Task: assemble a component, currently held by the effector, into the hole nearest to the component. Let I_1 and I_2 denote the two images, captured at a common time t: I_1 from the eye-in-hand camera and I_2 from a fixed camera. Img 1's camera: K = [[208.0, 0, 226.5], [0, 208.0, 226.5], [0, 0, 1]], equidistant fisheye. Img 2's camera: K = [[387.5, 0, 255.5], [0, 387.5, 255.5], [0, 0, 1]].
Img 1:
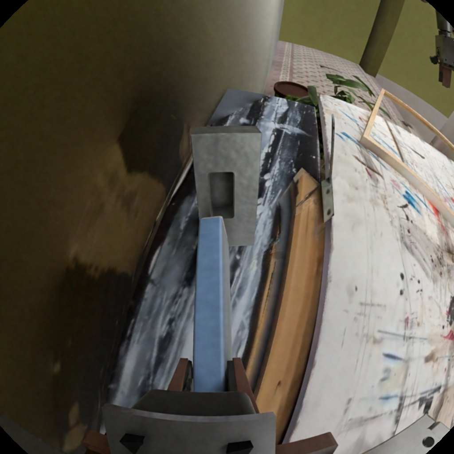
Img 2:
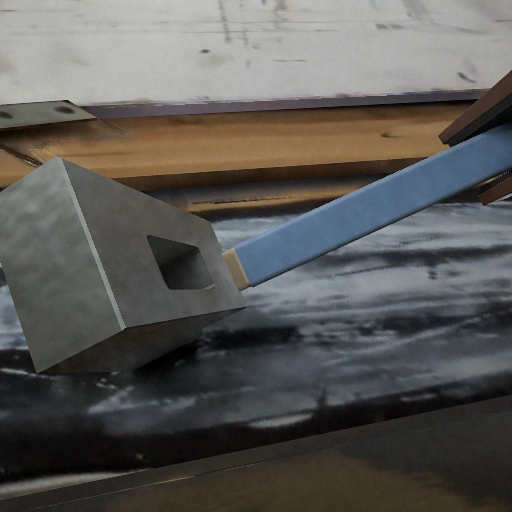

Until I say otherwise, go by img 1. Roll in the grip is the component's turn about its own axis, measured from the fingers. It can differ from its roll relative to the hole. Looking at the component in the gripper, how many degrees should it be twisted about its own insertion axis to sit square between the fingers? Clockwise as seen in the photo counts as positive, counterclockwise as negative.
9.3°

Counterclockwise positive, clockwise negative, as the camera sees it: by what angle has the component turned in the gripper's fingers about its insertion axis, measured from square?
9.3°

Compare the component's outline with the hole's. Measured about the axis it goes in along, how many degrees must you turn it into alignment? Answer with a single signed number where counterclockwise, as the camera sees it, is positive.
-7.3 degrees

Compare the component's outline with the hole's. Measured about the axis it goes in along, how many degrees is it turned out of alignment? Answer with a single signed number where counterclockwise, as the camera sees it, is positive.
+7.3 degrees

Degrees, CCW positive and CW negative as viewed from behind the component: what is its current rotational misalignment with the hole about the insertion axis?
7.3°

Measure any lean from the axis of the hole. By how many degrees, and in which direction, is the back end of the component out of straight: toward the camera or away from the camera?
13.4°, away from the camera

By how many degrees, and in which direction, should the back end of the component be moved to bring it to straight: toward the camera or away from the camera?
13.4°, toward the camera

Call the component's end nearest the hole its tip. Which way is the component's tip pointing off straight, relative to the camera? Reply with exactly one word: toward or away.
toward

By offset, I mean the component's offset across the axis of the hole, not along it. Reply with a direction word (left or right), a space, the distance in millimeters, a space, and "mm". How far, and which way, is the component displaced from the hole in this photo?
left 5 mm

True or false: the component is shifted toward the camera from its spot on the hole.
False

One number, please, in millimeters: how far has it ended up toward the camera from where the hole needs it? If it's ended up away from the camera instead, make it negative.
-24 mm

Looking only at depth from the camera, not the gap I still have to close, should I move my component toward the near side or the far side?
Toward the near side.
